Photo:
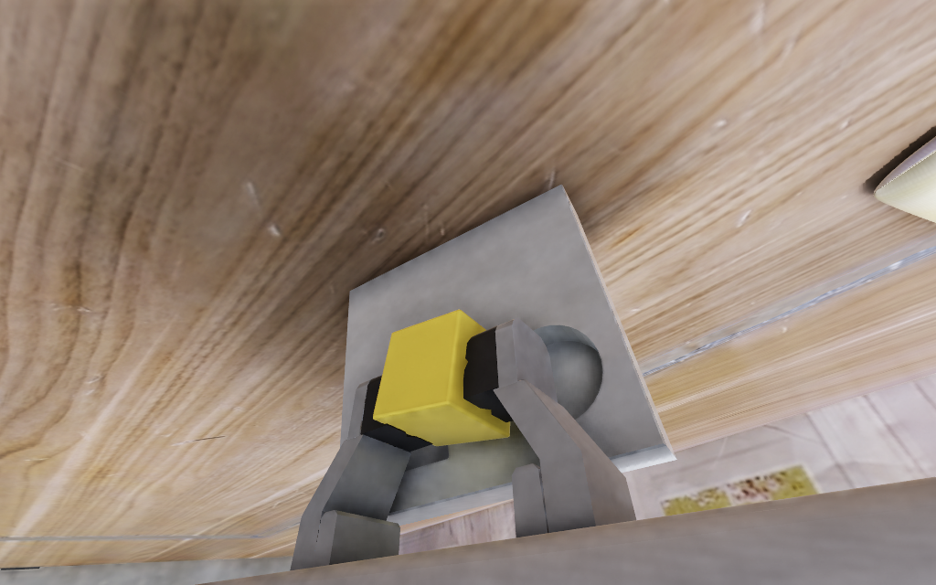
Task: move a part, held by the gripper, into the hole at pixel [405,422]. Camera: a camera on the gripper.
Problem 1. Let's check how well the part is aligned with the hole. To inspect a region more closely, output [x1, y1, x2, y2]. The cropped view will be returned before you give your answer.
[320, 155, 750, 585]
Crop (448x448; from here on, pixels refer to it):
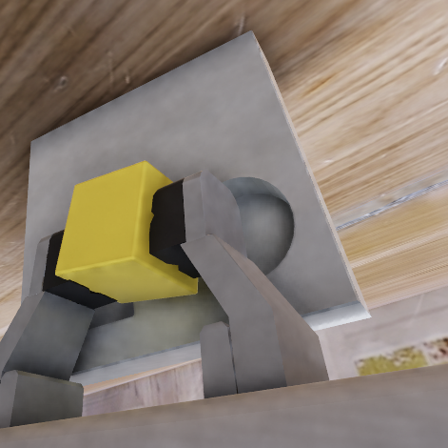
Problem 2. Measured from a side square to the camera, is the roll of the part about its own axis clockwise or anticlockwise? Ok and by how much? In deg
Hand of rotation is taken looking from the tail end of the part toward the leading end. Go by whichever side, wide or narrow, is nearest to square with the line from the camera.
anticlockwise, 32 degrees
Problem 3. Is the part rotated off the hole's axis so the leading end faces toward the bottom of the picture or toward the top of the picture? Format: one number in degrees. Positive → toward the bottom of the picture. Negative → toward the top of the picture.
+1
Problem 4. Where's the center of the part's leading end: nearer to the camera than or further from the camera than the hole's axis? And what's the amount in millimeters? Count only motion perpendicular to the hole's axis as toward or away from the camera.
nearer, 22 mm
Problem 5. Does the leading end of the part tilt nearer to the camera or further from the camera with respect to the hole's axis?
nearer
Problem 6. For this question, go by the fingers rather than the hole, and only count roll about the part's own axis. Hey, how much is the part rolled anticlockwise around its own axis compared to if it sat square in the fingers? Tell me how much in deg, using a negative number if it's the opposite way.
-7
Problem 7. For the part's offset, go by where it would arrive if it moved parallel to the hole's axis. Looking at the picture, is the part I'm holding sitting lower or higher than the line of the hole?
higher
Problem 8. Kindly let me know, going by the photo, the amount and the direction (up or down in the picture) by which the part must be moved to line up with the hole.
Down, 15 mm
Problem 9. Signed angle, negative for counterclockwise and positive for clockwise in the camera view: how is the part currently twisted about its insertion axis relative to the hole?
11°
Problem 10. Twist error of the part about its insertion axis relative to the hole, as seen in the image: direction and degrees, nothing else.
clockwise 11°
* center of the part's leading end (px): (161, 253)
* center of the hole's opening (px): (89, 278)
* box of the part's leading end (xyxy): [121, 202, 201, 304]
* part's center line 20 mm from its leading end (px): (112, 224)
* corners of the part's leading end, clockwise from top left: (131, 220), (201, 202), (198, 294), (121, 304)
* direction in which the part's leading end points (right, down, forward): [0.60, 0.51, 0.62]
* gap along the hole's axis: 3 mm
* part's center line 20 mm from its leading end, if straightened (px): (120, 229)
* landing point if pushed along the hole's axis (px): (166, 256)
